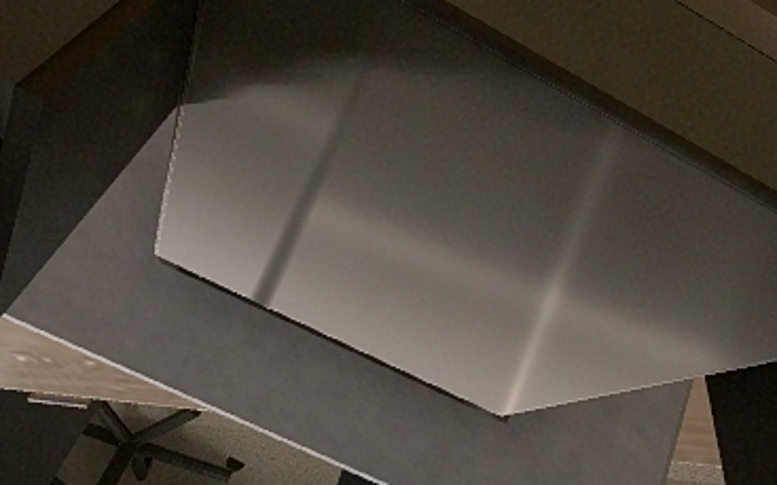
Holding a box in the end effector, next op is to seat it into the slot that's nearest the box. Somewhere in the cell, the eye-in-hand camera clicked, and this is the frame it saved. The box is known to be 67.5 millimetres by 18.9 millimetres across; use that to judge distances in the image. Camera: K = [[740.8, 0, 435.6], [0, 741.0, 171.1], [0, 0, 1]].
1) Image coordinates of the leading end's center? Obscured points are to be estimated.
[354, 292]
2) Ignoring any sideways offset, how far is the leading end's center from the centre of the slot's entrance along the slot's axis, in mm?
Can't tell exactly when looking along the axis: roughly 0 to 15 mm. A look from the side would help.
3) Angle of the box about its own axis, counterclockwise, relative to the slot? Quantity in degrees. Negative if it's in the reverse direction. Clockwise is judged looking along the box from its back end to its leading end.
0.6
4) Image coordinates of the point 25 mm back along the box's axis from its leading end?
[399, 254]
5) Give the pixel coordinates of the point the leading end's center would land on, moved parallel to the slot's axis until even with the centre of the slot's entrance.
[350, 295]
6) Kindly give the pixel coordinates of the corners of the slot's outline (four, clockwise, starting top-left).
[217, 154], [546, 315], [506, 424], [156, 261]
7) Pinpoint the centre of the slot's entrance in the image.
[362, 289]
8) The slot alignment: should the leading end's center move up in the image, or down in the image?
up
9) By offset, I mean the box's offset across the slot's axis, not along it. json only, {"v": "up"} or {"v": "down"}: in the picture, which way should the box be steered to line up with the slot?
{"v": "up"}
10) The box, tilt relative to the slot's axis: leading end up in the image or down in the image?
down
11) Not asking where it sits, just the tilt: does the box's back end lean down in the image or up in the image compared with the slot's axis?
up
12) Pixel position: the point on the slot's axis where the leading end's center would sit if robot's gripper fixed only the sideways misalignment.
[367, 286]
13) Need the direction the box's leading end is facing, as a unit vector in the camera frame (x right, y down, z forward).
[-0.37, 0.37, 0.85]
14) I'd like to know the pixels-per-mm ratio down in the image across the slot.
5.4
